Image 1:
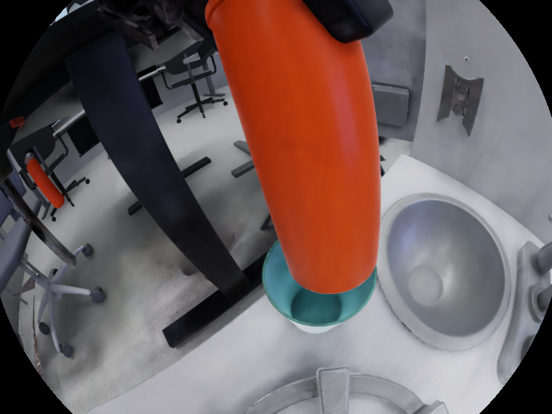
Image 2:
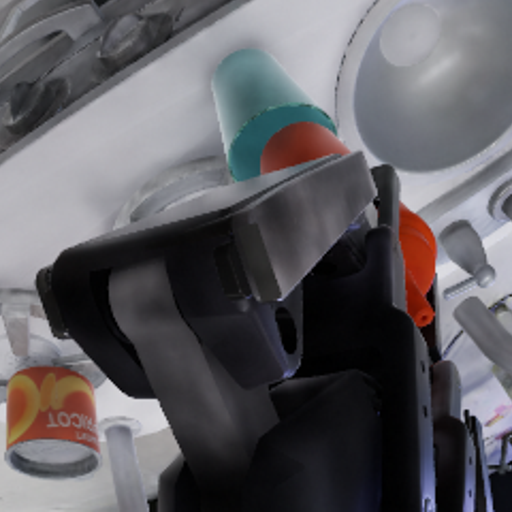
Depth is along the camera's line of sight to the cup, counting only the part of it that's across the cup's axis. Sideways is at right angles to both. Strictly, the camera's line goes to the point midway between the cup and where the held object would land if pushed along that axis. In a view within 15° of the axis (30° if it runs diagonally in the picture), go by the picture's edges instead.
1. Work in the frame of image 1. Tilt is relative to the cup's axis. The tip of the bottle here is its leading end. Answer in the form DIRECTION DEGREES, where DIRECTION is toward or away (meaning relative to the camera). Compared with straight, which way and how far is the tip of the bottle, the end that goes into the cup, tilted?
toward 12
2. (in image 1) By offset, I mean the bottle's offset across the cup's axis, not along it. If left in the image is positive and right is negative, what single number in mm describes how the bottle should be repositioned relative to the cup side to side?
+4 mm
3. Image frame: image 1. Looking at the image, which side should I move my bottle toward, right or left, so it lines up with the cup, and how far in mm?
Left, 4 mm
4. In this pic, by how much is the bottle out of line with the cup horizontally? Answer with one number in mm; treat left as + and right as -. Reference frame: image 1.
-4 mm
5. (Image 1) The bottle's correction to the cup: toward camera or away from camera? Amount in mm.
Toward camera, 2 mm.
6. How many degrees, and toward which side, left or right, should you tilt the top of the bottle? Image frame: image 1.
10 degrees, right
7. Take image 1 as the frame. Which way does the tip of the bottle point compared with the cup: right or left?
Right
